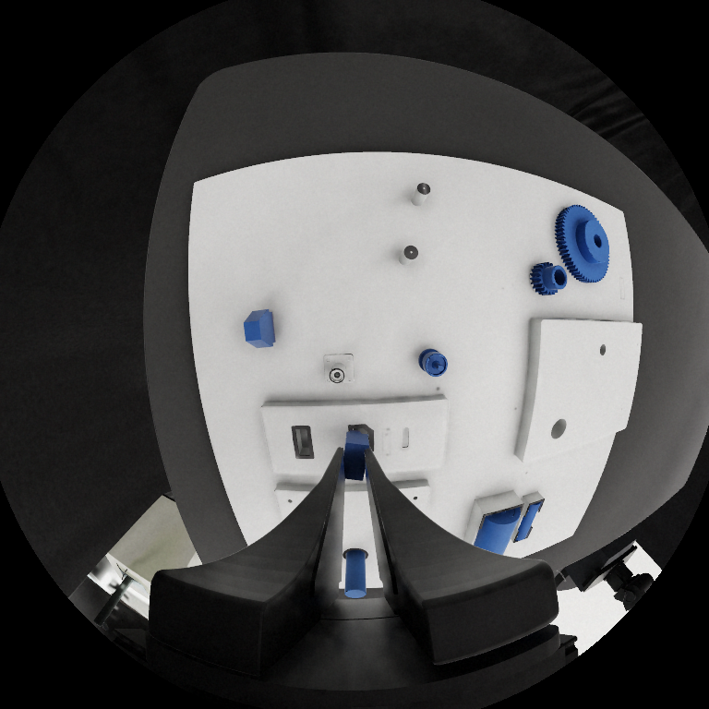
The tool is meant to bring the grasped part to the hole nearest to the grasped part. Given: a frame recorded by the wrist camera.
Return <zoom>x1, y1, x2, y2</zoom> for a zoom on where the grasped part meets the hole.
<zoom>290, 390, 390, 490</zoom>
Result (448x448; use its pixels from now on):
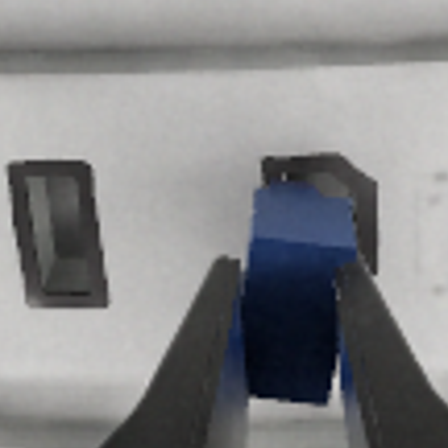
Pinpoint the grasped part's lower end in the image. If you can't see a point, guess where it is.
(289, 237)
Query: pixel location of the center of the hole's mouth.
(321, 231)
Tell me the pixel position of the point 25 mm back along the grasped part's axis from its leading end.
(291, 317)
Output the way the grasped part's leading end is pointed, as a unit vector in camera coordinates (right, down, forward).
[-0.01, -0.05, 1.00]
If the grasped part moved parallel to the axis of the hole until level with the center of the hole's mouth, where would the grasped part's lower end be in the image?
(289, 230)
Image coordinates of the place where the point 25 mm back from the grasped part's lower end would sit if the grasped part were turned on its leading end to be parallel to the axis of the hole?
(287, 337)
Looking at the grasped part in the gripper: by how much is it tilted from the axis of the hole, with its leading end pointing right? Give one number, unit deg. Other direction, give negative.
-1
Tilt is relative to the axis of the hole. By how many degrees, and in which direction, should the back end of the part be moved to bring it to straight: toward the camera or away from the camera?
7°, away from the camera
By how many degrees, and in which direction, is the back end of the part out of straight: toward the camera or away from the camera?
7°, toward the camera
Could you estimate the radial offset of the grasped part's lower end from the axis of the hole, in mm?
4 mm
